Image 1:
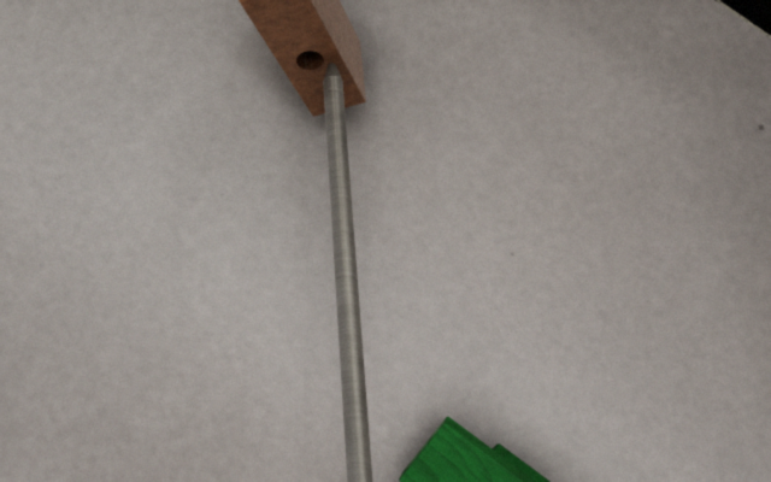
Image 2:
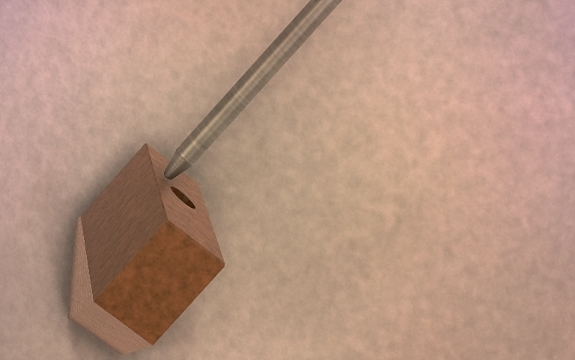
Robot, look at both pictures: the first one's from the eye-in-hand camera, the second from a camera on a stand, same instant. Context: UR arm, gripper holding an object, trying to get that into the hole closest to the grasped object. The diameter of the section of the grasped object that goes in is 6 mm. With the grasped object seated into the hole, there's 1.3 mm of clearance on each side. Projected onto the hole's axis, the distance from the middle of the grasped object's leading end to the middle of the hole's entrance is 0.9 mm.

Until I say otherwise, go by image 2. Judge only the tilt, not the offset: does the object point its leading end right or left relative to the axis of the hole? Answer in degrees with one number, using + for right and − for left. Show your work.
Leading end at [167, 176]
50 mm back along its center line: [296, 33]
If it were straight, that would be at [296, 32]
The difference has a component of 0.9 px right
At about 3.96 px/mm, that's 0.9 / 3.96 = 0.2 mm
Its tail end leans asin(0.2 / 50) = 0° that way
=> 0
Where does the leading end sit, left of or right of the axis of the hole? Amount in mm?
left, 6.6 mm
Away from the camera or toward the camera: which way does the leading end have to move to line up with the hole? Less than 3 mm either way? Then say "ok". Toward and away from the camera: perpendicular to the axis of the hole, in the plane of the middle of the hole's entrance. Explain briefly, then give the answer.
Image 2: leading end at [167, 176], hole at [183, 197]
Image 1: leading end at [331, 65], hole at [310, 60]
Let g be the gap along the axis, d the offset away from image 2's camera, and s the offset to the right in image 2
s ≈ -6.6 mm
In image 2 it looks 1.2 mm out along the axis: 0.98 g + 0.2 d = 1.2
In image 1 it looks 1.7 mm out along the axis: 0.74 g + 0.67 d + 0.02 s = 1.7
Solving: g = 0.9 mm, d = 1.8 mm
=> ok
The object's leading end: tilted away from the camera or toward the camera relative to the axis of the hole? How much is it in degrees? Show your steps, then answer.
If it were straight, the object would be seen about 79° from end-on
It's seen about 78° from end-on
Its tail end leans 79 - 78 = 1° toward the camera, so its leading end points away from the camera
=> away, 1°
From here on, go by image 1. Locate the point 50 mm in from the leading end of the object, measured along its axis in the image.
[340, 198]
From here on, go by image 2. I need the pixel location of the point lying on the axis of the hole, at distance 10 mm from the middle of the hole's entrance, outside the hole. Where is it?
[208, 169]
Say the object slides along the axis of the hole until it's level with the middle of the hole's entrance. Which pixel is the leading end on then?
[164, 179]
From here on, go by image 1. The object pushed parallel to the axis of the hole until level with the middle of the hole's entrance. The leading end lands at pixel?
[331, 63]
